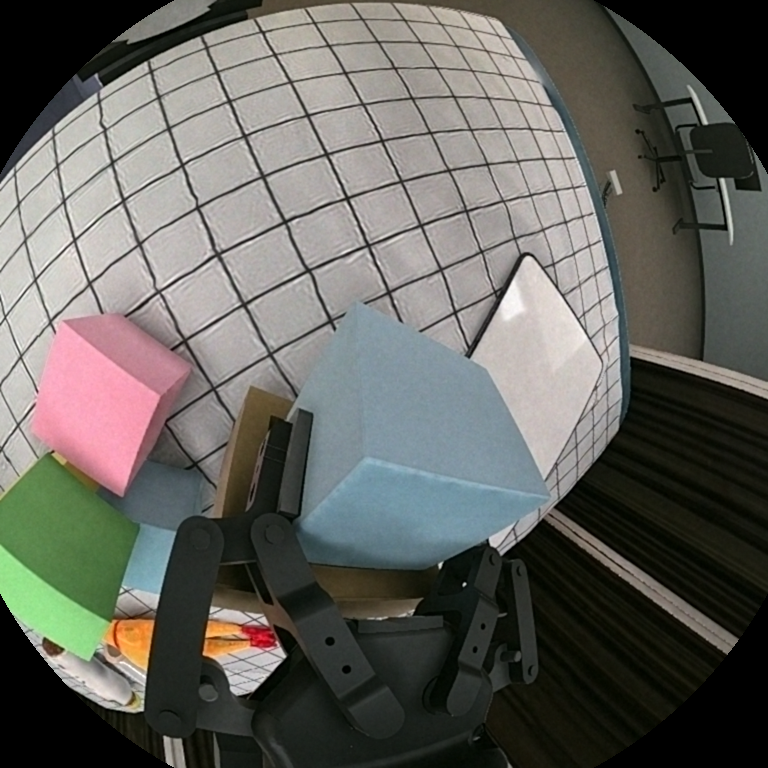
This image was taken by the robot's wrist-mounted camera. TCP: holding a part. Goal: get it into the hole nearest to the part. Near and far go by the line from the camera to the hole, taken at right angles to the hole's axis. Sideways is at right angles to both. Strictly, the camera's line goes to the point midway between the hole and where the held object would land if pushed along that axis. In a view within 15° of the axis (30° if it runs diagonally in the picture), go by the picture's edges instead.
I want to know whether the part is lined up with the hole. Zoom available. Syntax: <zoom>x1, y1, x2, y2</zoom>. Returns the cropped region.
<zoom>150, 300, 550, 700</zoom>
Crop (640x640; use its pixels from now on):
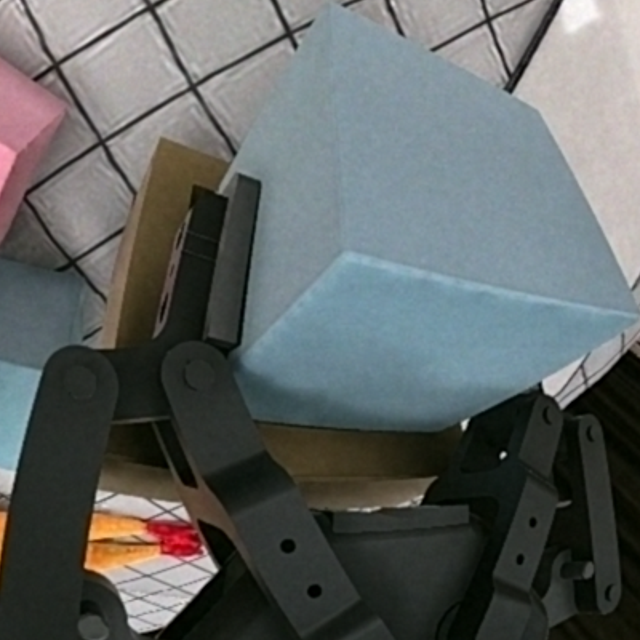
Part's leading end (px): (321, 312)
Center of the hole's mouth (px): (302, 309)
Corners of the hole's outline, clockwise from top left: (192, 182), (382, 245), (430, 432), (169, 409)
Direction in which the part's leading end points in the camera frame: [-0.52, 0.68, 0.51]
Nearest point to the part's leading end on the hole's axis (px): (311, 300)
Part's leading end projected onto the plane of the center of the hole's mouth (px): (312, 321)

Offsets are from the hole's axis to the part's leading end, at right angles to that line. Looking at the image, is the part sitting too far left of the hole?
No

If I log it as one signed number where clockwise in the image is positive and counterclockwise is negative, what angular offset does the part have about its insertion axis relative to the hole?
2°

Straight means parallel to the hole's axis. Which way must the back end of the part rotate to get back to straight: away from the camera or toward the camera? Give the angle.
Away from the camera, 5°

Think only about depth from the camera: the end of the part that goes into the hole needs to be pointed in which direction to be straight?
Toward the camera
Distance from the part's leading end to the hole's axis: 4.7 mm
